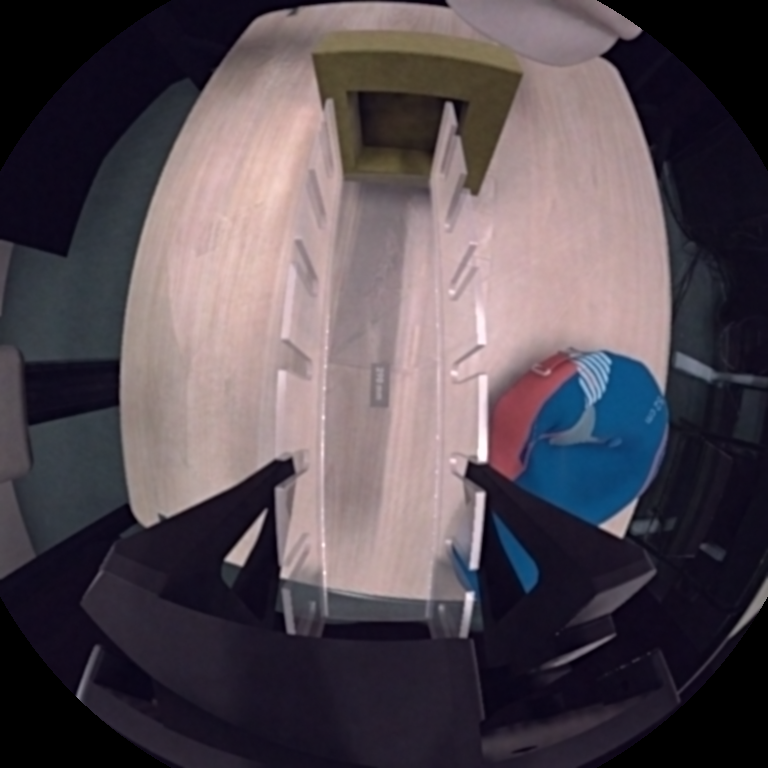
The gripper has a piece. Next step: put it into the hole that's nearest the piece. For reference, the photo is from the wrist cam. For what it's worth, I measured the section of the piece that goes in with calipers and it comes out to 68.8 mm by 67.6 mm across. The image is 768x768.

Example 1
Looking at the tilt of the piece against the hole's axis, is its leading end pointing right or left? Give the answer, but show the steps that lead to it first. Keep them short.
Leading end at (387, 140)
50 mm back along its center line: (386, 194)
If it were straight, that would be at (376, 193)
The difference has a component of 9.8 px right
At about 1.88 px/mm, that's 9.8 / 1.88 = 5.2 mm
Its tail end leans asin(5.2 / 50) = 6° that way, so its leading end points left
Final answer: Left
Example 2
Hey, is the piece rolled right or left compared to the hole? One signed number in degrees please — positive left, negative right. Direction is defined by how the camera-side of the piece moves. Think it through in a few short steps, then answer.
Across its leading end, its midline runs from (333, 141) to (441, 144)
Matched to the hole, that would run from (333, 142) to (442, 143)
So it's rolled about 2° right
Final answer: -2
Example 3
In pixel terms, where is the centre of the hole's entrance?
(405, 136)
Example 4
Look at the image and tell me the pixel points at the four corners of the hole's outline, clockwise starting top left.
(345, 90), (469, 101), (450, 179), (355, 170)
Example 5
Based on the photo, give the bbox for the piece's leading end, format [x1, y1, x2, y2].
[327, 98, 451, 179]
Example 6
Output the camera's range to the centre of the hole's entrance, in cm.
21.4 cm
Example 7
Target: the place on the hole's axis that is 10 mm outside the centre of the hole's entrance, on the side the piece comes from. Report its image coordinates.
(403, 145)
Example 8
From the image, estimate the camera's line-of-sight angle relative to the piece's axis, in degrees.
38°
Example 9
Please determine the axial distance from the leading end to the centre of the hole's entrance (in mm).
7.0 mm
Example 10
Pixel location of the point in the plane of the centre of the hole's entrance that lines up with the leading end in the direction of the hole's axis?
(389, 134)
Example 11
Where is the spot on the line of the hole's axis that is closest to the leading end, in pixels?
(404, 142)
